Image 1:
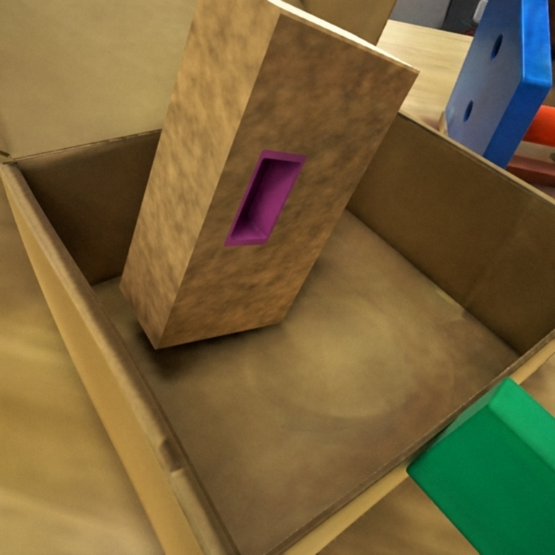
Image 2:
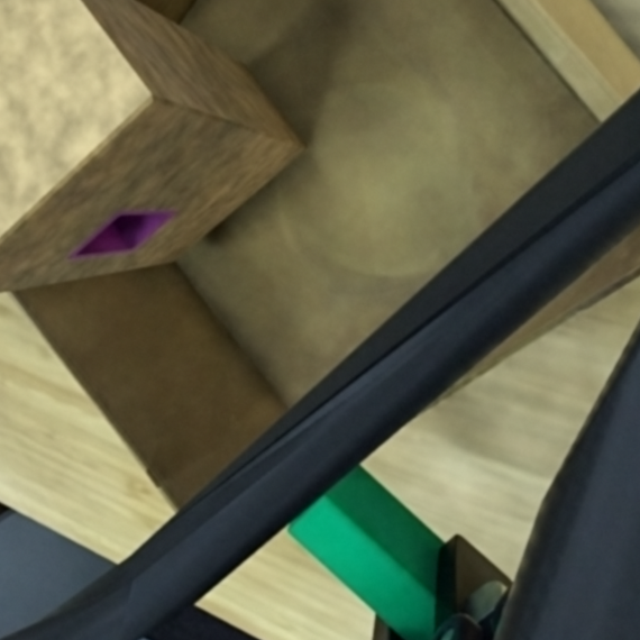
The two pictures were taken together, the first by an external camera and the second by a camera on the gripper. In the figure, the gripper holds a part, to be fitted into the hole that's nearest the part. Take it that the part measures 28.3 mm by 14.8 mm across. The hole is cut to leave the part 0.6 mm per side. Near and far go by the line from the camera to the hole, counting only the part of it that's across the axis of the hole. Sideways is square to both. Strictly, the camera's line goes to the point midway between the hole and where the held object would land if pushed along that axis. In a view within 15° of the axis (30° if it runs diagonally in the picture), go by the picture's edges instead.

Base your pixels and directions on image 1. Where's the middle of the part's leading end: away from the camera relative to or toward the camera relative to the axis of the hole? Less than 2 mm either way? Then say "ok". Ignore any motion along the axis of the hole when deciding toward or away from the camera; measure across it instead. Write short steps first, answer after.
Image 1: leading end at (454, 423), hole at (264, 202)
Image 2: leading end at (315, 486), hole at (126, 233)
Let g be the gap along the axis, d the offset away from image 1's camera, and s the offset to the right in image 1
s ≈ -4.8 mm
In image 1 it looks 63.7 mm out along the axis: 0.77 g + 0.64 d + 0.01 s = 63.7
In image 2 it looks -0.3 mm across the axis (right is positive): 0.99 d + 0.13 s = -0.3
Solving: g = 82.5 mm, d = 0.3 mm
Final answer: ok

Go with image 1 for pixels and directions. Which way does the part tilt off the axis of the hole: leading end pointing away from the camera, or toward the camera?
toward

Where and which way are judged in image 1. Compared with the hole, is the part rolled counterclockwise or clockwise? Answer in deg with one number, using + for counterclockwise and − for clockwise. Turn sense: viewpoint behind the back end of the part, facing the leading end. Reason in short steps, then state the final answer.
Across its leading end, its midline runs from (416, 454) to (499, 387)
Matched to the hole, that would run from (415, 455) to (500, 386)
So it's rolled about 2° counterclockwise
Final answer: +2
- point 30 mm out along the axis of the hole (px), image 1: (322, 260)
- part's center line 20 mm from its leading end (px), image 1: (531, 501)
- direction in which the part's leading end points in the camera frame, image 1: [-0.64, -0.67, 0.36]
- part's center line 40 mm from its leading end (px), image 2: (427, 589)
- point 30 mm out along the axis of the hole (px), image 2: (195, 325)
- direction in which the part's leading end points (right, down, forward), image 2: [-0.74, -0.68, -0.01]
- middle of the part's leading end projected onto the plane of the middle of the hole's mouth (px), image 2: (128, 237)
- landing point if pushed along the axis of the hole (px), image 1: (254, 213)
